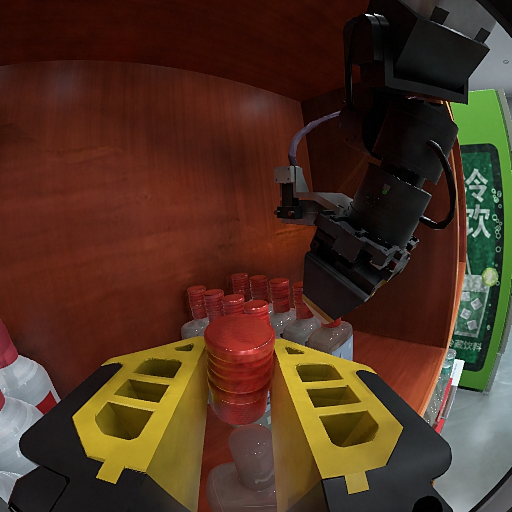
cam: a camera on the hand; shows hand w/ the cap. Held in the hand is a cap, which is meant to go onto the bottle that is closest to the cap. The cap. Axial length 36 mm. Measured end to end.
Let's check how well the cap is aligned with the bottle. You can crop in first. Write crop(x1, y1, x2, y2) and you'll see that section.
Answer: crop(160, 260, 400, 500)
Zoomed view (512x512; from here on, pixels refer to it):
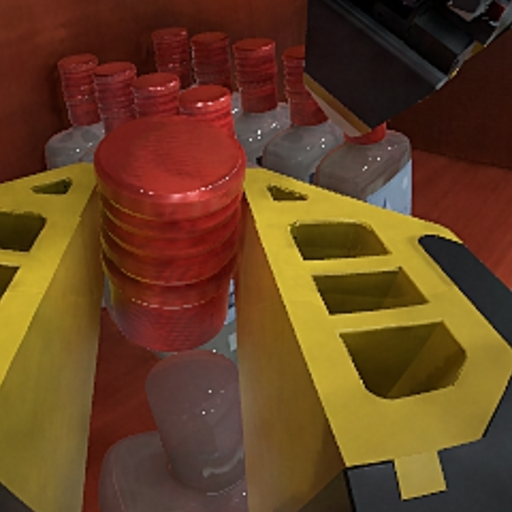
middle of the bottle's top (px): (192,382)
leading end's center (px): (170,310)
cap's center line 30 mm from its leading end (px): (169,185)
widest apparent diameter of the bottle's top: 95 px
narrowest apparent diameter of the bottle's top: 67 px
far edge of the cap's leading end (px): (163,270)
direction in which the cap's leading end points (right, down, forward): [-0.03, 0.95, 0.30]
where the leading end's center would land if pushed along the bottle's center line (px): (182,367)
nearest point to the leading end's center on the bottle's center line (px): (180,324)
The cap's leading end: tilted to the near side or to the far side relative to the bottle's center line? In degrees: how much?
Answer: far side, 9 degrees
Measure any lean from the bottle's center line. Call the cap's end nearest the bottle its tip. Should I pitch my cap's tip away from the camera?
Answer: No.
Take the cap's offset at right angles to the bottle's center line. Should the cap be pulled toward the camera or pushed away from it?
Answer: pulled
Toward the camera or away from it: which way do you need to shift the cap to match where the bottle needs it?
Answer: Toward
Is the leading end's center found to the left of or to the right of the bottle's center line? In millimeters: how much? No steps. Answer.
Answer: left, 1 mm
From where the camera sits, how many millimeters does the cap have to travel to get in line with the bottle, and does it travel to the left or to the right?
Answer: 1 mm, to the right
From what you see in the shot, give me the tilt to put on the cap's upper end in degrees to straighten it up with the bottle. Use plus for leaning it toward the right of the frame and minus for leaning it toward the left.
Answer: -7°
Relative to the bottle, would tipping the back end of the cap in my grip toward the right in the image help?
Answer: No
